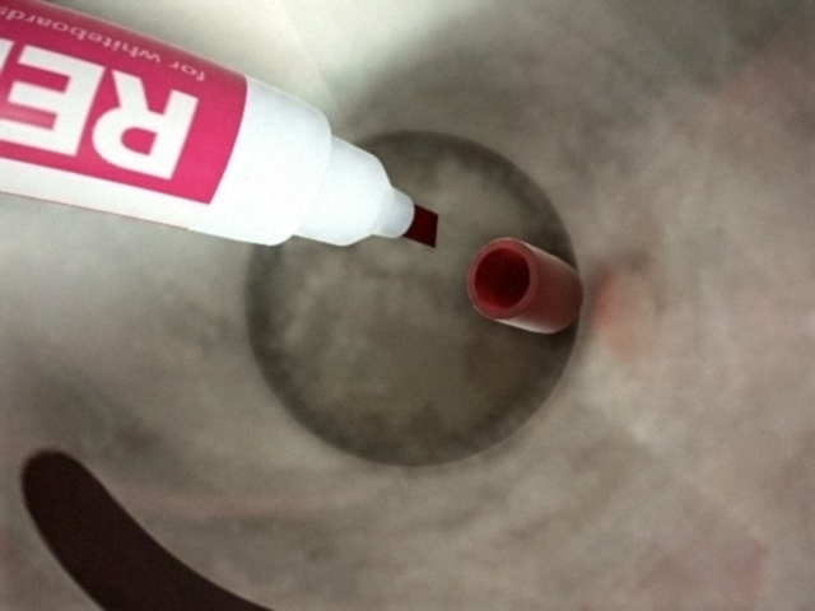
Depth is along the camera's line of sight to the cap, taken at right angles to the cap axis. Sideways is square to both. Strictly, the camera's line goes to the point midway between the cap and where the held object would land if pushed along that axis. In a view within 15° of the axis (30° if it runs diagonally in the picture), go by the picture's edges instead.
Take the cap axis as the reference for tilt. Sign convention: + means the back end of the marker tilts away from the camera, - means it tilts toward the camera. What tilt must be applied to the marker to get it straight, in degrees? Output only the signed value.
-2
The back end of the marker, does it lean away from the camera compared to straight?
Yes
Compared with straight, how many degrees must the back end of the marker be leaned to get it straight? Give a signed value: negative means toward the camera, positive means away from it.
-2°
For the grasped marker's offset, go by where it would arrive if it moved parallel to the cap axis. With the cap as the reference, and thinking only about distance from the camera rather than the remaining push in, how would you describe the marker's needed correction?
Further from the camera
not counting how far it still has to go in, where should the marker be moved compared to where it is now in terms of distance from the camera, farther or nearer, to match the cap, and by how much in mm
farther, 0.9 mm
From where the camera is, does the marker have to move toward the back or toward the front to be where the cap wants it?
back
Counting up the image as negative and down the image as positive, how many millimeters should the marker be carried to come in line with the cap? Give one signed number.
+2.8 mm
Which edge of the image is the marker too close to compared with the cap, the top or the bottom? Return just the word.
top
